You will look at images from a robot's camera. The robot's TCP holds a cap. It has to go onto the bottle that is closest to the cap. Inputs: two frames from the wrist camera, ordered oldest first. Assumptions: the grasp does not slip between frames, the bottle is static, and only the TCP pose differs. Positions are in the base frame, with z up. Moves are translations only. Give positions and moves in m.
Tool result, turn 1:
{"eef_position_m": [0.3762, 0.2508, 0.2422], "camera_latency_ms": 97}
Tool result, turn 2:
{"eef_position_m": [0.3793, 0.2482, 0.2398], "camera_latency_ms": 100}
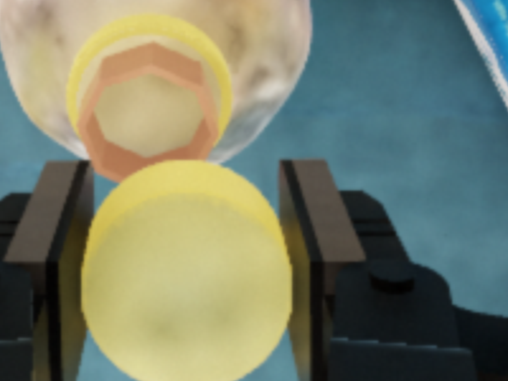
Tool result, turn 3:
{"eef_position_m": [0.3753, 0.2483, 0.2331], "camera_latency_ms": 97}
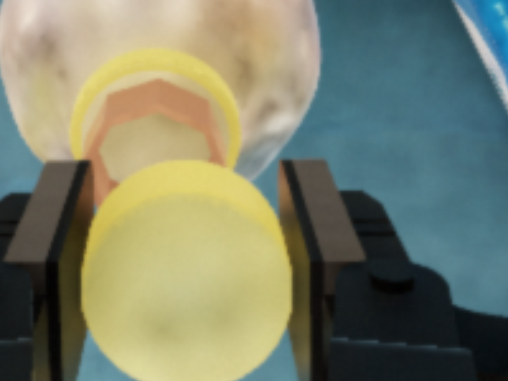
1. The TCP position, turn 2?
[0.3793, 0.2482, 0.2398]
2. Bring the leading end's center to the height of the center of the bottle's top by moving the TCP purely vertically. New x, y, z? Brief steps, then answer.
Now at [0.3753, 0.2483, 0.2331]
Move by [0.0000, 0.0000, -0.0155]
x: 0.3753 + 0.0000 = 0.3753
y: 0.2483 + 0.0000 = 0.2483
z: 0.2331 - 0.0155 = 0.2176
=> [0.3753, 0.2483, 0.2176]
